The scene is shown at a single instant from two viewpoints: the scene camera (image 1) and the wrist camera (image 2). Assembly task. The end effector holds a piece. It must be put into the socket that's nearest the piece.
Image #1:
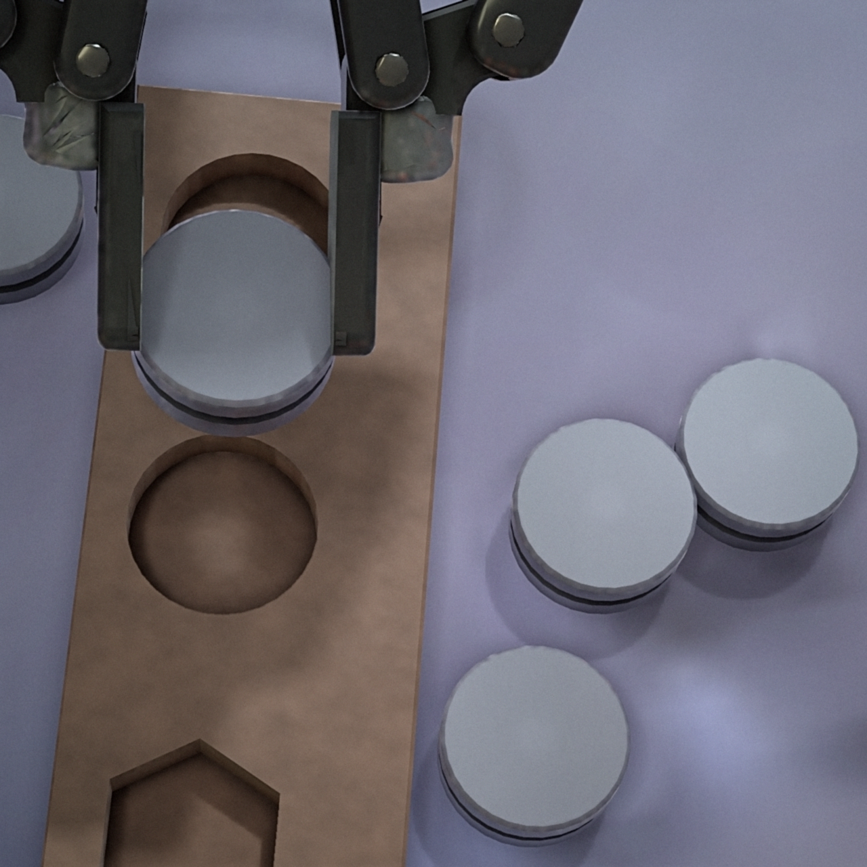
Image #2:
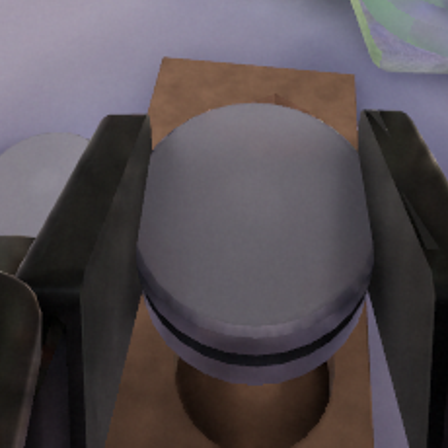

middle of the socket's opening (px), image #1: [222, 522]
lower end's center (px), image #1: [233, 343]
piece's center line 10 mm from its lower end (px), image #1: [235, 319]
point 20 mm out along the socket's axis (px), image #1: [221, 486]
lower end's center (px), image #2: [254, 259]
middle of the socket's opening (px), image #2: [254, 357]
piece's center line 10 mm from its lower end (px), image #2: [254, 222]
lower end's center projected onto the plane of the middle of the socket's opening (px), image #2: [243, 413]
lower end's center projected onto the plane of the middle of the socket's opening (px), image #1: [234, 469]
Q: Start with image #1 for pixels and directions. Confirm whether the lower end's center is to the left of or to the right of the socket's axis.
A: right
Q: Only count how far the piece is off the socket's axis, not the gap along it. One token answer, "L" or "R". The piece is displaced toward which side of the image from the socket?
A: R
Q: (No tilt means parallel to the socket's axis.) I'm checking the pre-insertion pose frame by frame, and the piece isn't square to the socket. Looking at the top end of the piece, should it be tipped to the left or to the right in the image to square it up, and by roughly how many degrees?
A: To the left, about 2°
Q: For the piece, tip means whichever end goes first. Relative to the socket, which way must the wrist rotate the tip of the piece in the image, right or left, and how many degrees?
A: Right, 2 degrees
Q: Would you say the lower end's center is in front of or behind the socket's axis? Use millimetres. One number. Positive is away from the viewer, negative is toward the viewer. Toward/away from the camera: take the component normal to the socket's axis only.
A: +10.4
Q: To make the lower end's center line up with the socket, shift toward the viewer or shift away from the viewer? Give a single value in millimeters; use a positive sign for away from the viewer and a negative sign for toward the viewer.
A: -10.4
